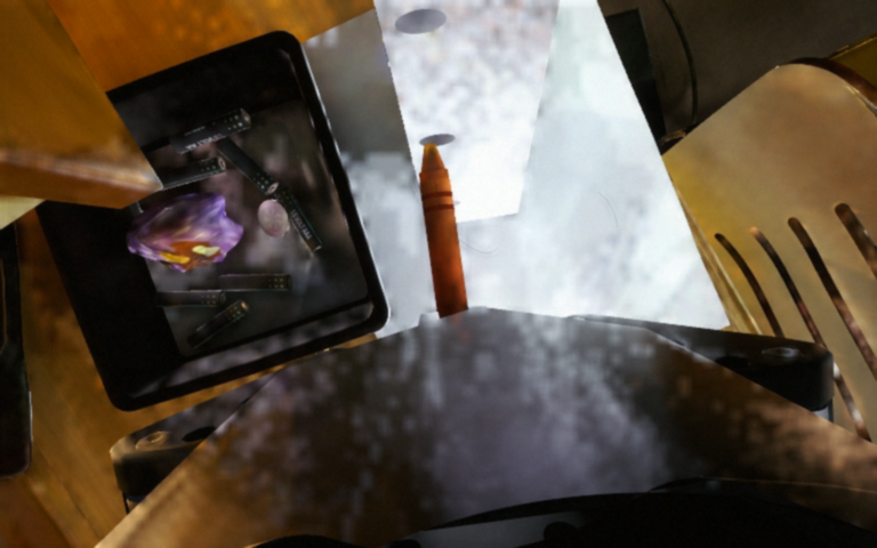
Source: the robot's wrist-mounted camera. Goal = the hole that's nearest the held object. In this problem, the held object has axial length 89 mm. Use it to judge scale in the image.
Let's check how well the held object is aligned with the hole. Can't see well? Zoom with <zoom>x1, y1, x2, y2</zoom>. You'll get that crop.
<zoom>330, 70, 520, 260</zoom>
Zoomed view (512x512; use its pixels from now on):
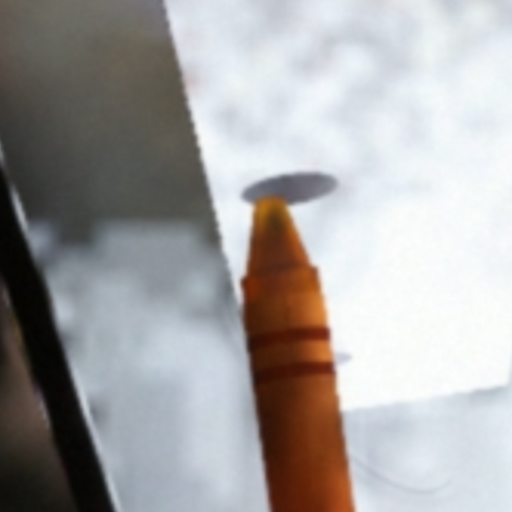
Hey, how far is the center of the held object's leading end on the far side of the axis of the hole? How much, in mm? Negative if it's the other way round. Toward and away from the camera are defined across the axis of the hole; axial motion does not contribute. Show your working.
Leading end at [268, 199], hole at [289, 189]
Gap along the axis ≈ 3.4 mm
Pushed straight in, it lands at [265, 178]
Its miss has a component of 15.3 px closer to the camera
Scale that way ≈ 3.99 px/mm
Offset = 15.3 / 3.99 = 3.8 mm
So: -3.8
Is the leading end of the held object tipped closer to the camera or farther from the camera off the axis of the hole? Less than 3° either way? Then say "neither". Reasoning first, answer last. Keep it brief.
If it were straight, the held object would be seen about 57° from end-on
It's seen about 71° from end-on
Its tail end leans 71 - 57 = 14° farther from the camera, so its leading end points closer to the camera
So: closer
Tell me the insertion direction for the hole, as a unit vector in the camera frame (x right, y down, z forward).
[-0.13, -0.94, 0.30]
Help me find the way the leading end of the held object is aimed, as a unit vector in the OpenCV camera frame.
[-0.14, -0.99, 0.07]
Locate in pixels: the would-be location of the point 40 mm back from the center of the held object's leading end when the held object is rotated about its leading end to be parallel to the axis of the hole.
[307, 461]
